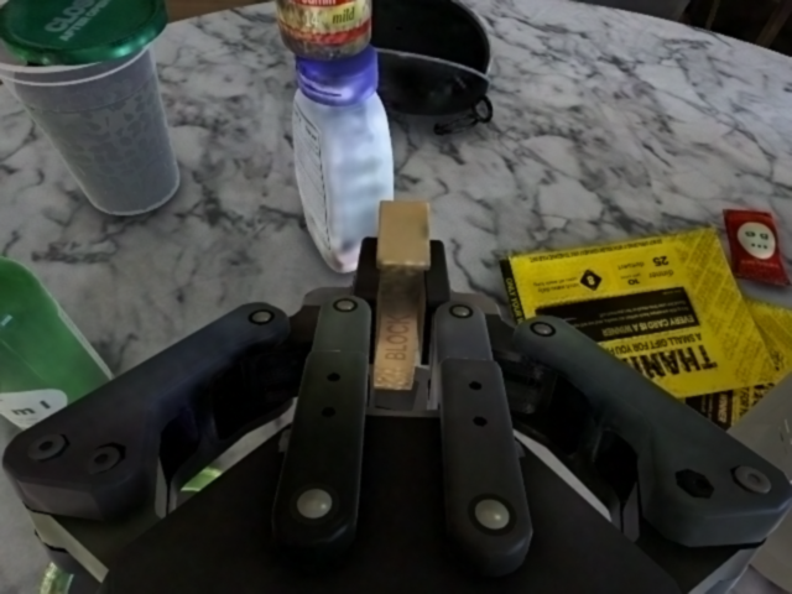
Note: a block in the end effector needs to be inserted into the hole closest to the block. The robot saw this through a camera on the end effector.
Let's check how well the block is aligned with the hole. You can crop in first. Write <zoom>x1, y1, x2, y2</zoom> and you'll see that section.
<zoom>230, 210, 520, 500</zoom>
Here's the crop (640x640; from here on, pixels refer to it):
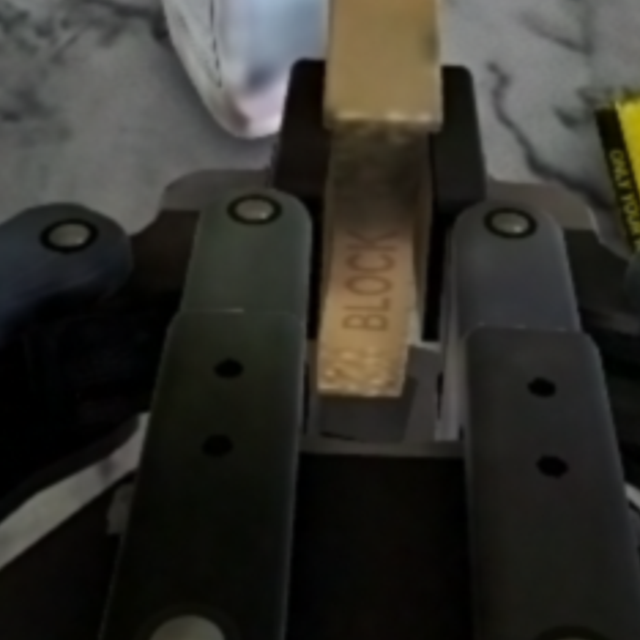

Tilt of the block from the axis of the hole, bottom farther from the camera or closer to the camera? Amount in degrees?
0°

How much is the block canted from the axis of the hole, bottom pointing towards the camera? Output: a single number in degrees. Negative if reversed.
0

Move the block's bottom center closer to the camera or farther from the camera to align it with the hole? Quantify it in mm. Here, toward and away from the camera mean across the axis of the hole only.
3.2 mm closer

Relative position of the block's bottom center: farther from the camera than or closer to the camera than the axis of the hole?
Farther

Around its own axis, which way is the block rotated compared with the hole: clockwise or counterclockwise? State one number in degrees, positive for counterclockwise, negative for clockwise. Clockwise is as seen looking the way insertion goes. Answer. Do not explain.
13

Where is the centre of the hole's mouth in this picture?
(352, 432)

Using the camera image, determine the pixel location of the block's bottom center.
(360, 334)

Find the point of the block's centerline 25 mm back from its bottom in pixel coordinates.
(366, 258)

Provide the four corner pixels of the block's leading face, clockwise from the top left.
(322, 274), (401, 277), (401, 398), (316, 395)

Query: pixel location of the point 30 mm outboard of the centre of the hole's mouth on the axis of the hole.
(359, 361)

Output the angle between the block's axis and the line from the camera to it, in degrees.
29

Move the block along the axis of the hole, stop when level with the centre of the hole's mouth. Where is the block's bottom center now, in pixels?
(353, 417)

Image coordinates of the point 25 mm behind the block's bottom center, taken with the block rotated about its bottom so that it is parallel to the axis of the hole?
(367, 258)
